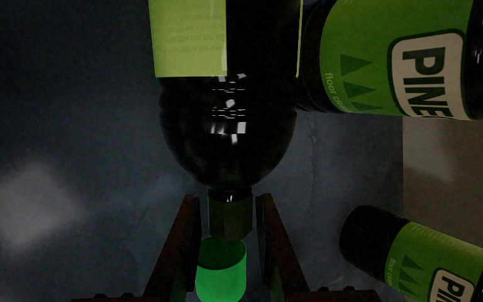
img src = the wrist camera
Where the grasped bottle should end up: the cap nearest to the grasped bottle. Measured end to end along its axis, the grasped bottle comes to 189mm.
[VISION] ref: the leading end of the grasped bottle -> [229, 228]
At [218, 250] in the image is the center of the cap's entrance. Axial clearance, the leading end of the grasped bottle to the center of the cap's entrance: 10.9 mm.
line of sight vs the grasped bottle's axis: 58°
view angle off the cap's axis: 53°
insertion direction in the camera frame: [0.04, 0.96, 0.27]
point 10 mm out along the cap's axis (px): [217, 234]
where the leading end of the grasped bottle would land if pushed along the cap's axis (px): [230, 245]
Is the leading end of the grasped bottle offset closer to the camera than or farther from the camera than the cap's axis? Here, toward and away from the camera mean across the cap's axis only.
farther
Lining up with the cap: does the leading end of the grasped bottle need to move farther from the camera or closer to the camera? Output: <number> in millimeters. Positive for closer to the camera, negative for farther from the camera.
4
